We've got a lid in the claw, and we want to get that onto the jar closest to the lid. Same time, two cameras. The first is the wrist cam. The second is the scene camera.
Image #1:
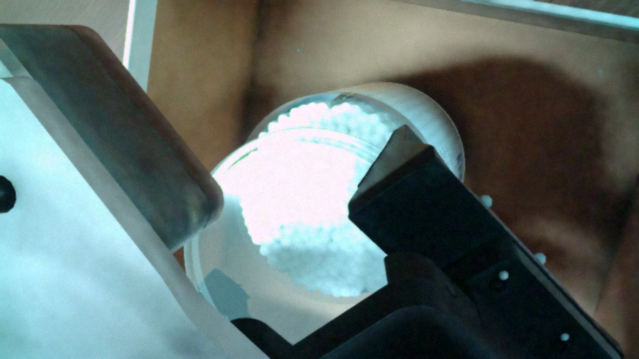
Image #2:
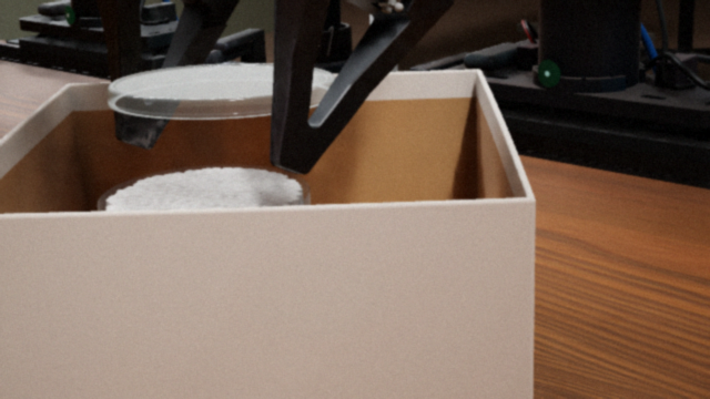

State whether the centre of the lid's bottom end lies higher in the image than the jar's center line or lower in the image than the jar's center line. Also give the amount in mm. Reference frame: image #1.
10 mm lower
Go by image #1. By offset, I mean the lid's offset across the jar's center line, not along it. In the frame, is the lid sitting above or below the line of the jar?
Below
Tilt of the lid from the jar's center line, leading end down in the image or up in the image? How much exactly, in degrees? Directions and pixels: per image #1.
1° up
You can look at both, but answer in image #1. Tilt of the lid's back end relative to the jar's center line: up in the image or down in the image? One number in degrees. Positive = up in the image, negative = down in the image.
-1
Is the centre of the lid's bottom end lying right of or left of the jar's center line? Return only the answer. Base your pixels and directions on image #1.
Right
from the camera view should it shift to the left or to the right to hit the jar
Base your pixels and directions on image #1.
to the left
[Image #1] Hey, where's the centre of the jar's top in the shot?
(330, 202)
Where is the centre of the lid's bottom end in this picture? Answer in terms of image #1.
(313, 260)
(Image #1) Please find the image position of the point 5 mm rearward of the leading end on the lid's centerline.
(308, 266)
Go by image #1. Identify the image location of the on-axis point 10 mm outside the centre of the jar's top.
(321, 209)
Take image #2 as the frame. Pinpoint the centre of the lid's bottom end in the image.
(223, 97)
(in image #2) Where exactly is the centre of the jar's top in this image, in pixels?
(204, 194)
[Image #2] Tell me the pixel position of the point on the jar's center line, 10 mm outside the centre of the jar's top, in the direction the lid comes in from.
(202, 167)
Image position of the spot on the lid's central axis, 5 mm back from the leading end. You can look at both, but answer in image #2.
(223, 83)
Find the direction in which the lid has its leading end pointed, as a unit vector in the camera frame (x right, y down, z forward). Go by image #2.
[0.02, 0.97, 0.26]
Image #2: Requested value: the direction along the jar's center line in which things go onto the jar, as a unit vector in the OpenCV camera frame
[0.04, 0.95, 0.31]
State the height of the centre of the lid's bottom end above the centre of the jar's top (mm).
34
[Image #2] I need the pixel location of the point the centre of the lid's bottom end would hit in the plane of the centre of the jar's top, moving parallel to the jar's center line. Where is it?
(230, 188)
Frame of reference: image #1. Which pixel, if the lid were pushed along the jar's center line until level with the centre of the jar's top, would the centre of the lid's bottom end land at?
(344, 230)
